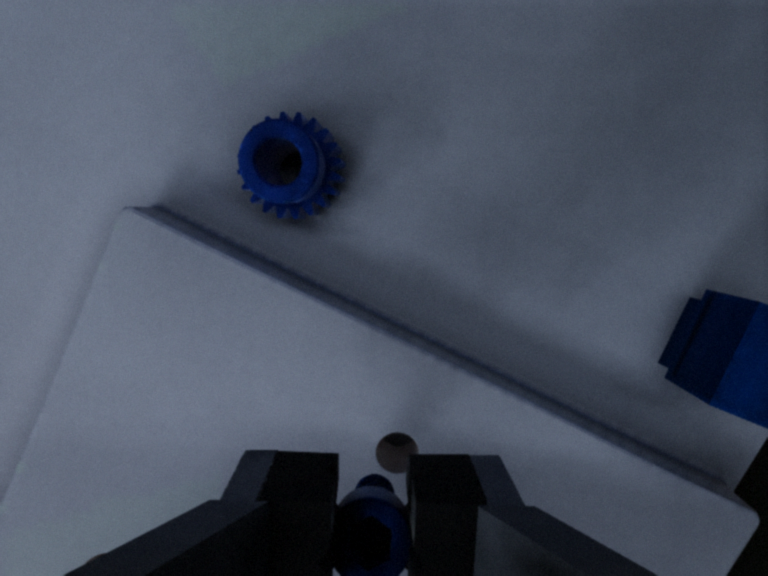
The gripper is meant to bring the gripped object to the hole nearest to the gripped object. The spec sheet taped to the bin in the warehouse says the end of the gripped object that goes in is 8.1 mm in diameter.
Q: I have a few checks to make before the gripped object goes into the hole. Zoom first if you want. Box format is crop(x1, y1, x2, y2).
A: crop(250, 316, 510, 576)
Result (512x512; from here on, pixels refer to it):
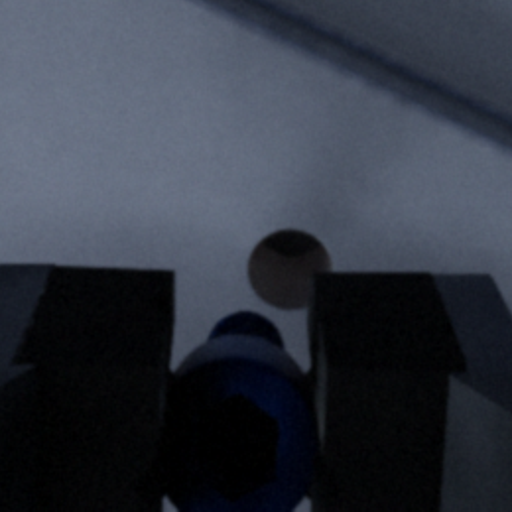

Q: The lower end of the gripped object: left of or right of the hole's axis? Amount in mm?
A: Left, 4.0 mm

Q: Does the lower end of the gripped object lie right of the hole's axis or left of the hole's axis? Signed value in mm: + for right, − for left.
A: -4.0

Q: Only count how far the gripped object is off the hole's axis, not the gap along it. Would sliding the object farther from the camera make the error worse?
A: Yes

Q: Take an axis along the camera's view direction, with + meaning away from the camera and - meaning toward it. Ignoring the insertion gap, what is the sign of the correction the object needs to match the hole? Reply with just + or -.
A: -

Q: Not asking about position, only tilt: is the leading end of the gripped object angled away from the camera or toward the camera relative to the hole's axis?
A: Away

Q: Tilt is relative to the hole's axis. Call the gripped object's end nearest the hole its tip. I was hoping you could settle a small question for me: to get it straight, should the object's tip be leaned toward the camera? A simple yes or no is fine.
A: Yes

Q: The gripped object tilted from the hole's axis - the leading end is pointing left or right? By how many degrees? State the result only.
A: Left, 0.8°

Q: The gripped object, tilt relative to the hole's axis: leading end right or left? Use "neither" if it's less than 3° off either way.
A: neither
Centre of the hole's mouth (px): [290, 270]
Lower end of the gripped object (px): [245, 351]
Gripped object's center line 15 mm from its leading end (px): [241, 394]
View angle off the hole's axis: 24.2°
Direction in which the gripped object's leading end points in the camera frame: [0.01, 0.13, 0.99]
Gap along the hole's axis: 11.1 mm
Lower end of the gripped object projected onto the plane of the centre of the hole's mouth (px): [251, 300]
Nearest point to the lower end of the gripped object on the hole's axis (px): [288, 318]
